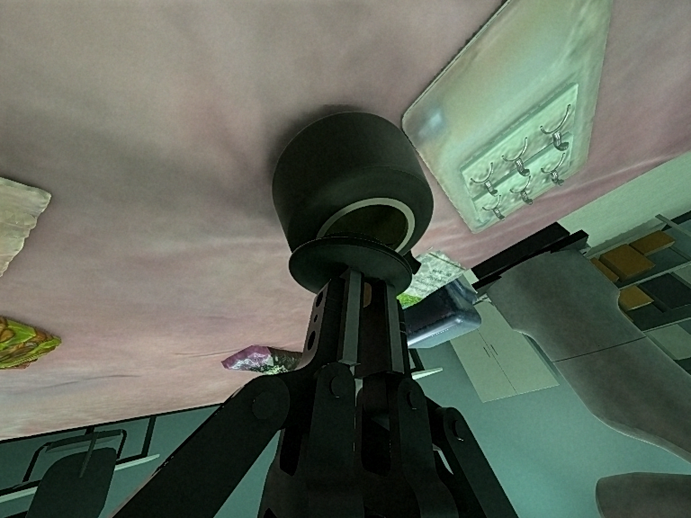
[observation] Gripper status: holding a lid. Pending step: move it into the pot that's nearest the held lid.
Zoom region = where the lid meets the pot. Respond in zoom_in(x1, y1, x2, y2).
zoom_in(230, 100, 460, 330)
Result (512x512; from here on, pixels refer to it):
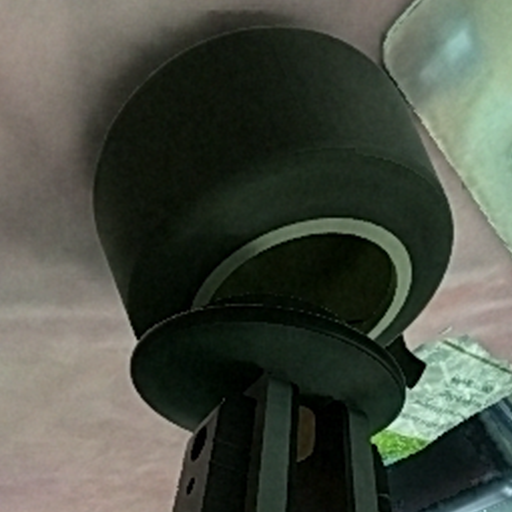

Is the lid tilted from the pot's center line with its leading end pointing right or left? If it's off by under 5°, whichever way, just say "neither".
right

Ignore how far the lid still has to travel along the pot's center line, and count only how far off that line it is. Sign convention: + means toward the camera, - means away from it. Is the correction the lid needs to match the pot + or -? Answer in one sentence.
The correction is -.

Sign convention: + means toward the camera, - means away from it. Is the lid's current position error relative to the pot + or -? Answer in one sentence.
The error is +.

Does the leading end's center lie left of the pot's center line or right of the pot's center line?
left

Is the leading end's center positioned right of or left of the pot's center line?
left

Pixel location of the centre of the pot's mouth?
(302, 314)

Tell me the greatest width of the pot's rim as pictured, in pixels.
202

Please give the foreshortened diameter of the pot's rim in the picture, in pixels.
127

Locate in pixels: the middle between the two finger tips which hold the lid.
(288, 440)

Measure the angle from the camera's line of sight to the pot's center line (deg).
52

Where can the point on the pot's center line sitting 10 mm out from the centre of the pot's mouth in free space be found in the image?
(314, 344)

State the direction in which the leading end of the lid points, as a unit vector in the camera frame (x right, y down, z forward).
[0.12, -0.83, 0.55]

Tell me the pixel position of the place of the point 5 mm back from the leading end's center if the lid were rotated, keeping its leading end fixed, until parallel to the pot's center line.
(275, 367)

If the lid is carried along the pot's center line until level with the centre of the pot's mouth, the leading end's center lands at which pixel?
(260, 320)
